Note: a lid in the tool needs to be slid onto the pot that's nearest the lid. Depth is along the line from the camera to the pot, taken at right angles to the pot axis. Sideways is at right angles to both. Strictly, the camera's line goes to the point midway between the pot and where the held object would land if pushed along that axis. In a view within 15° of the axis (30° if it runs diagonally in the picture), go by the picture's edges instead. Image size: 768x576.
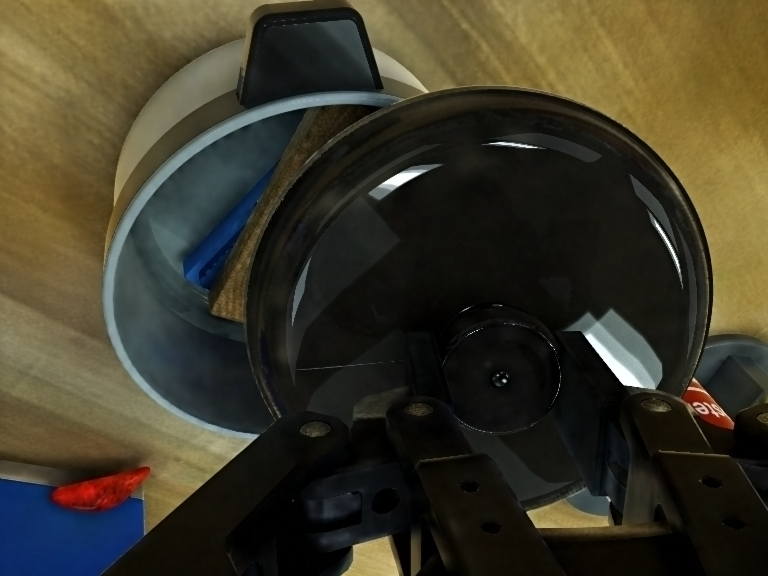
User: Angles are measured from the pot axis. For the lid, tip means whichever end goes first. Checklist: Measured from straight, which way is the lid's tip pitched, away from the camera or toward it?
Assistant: The tip is pitched 21° away from the camera.

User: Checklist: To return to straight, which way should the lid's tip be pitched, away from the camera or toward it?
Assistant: The tip should be pitched 21° toward the camera.

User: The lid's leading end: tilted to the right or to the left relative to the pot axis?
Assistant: Right

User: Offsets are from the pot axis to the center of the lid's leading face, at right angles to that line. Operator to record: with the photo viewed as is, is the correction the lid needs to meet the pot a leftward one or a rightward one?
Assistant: Leftward

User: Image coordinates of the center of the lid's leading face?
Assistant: (476, 321)

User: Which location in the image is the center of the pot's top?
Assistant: (329, 297)

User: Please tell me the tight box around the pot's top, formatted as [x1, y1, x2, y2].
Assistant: [104, 94, 524, 441]

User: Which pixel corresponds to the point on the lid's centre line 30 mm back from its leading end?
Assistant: (496, 375)

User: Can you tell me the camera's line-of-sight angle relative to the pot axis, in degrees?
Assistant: 40 degrees

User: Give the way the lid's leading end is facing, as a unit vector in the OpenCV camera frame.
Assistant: [-0.03, -0.37, 0.93]

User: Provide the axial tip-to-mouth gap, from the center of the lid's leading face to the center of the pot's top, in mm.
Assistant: 28 mm

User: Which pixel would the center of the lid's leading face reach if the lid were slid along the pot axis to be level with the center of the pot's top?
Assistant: (441, 263)

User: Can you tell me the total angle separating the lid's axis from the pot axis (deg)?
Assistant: 22 degrees
